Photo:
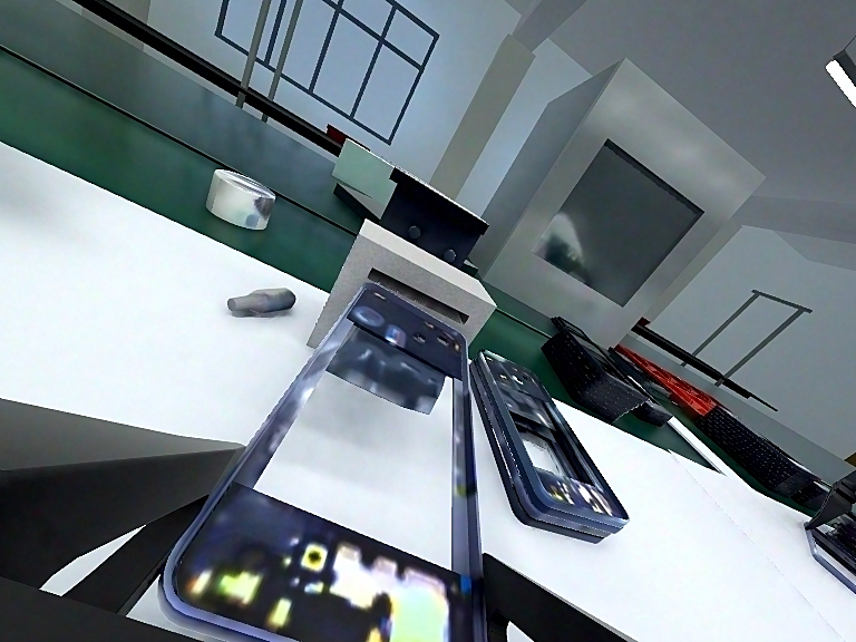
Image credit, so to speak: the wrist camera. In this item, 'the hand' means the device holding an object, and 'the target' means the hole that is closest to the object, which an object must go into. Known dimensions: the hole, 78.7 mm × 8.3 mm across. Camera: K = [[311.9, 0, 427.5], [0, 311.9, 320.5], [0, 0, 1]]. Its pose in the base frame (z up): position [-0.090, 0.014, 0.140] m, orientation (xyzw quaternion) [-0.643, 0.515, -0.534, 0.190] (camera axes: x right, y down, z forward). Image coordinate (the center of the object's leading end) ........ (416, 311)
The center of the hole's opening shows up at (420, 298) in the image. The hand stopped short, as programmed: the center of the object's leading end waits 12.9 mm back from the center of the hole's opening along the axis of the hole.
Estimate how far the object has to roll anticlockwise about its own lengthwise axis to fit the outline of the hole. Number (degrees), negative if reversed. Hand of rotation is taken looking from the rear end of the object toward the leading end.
1

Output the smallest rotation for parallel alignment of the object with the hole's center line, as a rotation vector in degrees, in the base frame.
[0, 5, 9]

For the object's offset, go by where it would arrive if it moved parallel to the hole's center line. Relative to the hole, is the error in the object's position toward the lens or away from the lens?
Away from the lens

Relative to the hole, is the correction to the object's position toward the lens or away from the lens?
Toward the lens

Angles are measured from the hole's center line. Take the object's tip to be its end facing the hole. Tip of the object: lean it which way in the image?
Left

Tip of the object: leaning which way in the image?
Right

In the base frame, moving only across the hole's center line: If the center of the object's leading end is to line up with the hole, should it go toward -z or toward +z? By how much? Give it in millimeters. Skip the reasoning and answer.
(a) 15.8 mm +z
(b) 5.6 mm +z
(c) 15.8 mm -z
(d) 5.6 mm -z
b

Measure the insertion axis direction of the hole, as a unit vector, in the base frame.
[1.00, 0.00, 0.00]

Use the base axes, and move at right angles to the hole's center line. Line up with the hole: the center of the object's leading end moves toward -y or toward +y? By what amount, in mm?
-y, 1.5 mm

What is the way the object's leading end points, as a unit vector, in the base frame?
[0.98, -0.15, 0.09]

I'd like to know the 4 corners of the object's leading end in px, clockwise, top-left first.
(373, 281), (461, 332), (456, 339), (368, 289)

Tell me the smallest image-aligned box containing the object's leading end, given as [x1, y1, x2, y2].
[368, 281, 461, 339]

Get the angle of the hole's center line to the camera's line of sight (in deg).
24°

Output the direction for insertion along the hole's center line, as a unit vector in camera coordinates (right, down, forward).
[-0.10, -0.46, 0.88]

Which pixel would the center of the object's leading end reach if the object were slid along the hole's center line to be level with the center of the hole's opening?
(415, 303)

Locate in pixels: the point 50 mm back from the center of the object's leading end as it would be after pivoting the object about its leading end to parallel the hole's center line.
(422, 352)
